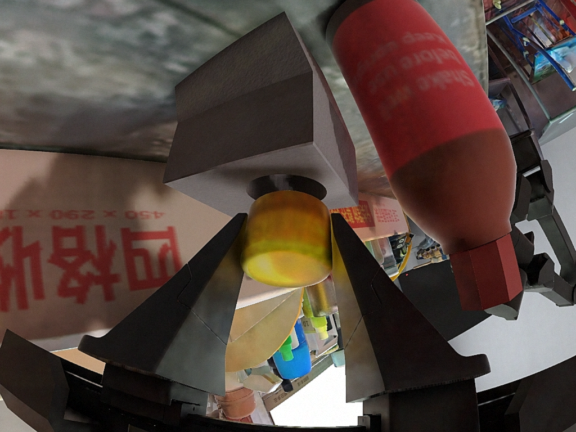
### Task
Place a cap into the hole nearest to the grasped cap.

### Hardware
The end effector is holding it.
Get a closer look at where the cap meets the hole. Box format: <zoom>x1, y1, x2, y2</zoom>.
<zoom>190, 120, 360, 290</zoom>
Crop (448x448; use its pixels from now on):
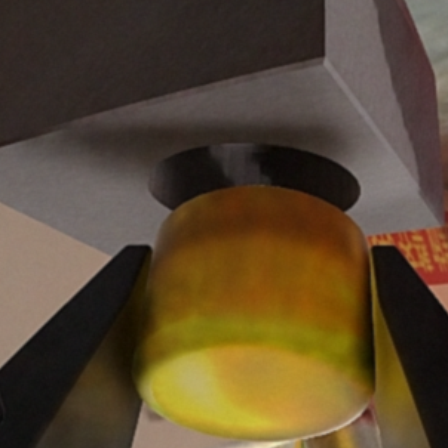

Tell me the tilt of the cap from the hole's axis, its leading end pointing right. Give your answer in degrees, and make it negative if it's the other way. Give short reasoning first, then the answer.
Leading end at [262, 250]
20 mm back along its center line: [254, 359]
If it were straight, that would be at [257, 375]
The difference has a component of 3.2 px left
At about 6.8 px/mm, that's 3.2 / 6.8 = 0.5 mm
Its tail end leans asin(0.5 / 20) = 1° that way, so its leading end points right
Final answer: 1

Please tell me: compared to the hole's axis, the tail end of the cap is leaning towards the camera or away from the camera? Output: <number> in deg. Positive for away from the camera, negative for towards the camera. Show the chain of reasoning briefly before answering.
If it were straight, the cap would be seen about 71° from end-on
It's seen about 51° from end-on
Its tail end leans 71 - 51 = 20° towards the camera, so its leading end points away from the camera
Final answer: -20

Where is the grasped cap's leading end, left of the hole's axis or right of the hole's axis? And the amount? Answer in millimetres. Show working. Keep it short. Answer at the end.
Leading end at [262, 250], hole at [253, 191]
Gap along the axis ≈ 10.2 mm
Pushed straight in, it lands at [264, 191]
Its miss has a component of 11.5 px right
Scale that way ≈ 6.1 px/mm
Offset = 11.5 / 6.1 = 1.9 mm
Final answer: Right, 1.9 mm
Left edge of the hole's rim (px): [147, 187]
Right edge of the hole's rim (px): [359, 196]
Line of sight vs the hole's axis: 67°
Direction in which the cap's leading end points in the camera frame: [0.06, -0.78, 0.62]
